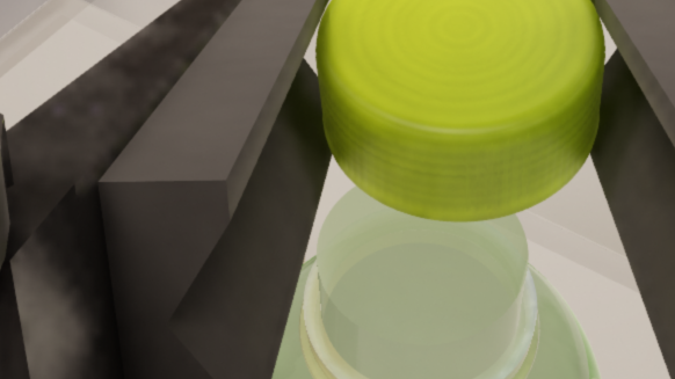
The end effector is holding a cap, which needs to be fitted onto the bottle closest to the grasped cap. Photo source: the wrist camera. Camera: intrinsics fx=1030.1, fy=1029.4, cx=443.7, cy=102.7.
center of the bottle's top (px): (423, 249)
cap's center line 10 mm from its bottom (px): (460, 46)
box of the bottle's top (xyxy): [316, 167, 528, 343]
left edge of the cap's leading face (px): (324, 107)
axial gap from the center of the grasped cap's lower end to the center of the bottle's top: 18.7 mm
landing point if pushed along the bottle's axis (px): (453, 209)
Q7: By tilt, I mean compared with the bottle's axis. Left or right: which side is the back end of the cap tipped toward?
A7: Left
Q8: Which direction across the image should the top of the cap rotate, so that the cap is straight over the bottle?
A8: Right
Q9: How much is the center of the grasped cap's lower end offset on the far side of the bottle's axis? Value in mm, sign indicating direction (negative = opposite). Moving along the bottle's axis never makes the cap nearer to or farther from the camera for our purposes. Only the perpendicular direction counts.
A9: +6.3
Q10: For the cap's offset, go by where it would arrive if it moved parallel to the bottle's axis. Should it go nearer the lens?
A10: Yes
